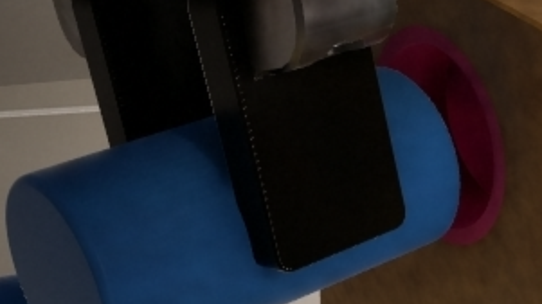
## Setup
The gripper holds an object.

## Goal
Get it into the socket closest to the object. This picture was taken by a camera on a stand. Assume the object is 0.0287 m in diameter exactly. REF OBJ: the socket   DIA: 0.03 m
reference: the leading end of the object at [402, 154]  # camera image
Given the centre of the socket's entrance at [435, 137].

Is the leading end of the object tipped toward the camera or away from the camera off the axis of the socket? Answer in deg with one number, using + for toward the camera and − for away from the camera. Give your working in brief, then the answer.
If it were straight, the object would be seen about 59° from end-on
It's seen about 56° from end-on
Its rear end leans 59 - 56 = 3° toward the camera, so its leading end points away from the camera
Answer: -3
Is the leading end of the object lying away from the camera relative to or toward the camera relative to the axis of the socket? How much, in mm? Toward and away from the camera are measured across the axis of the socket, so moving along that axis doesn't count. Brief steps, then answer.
Leading end at [402, 154], socket at [435, 137]
Gap along the axis ≈ 5.5 mm
Pushed straight in, it lands at [431, 146]
Its miss has a component of 6.3 px away from the camera
Scale that way ≈ 3.38 px/mm
Offset = 6.3 / 3.38 = 1.9 mm
Answer: away, 1.9 mm
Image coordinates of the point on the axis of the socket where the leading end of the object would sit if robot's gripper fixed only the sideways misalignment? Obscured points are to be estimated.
[406, 145]
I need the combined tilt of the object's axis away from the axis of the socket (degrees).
5°
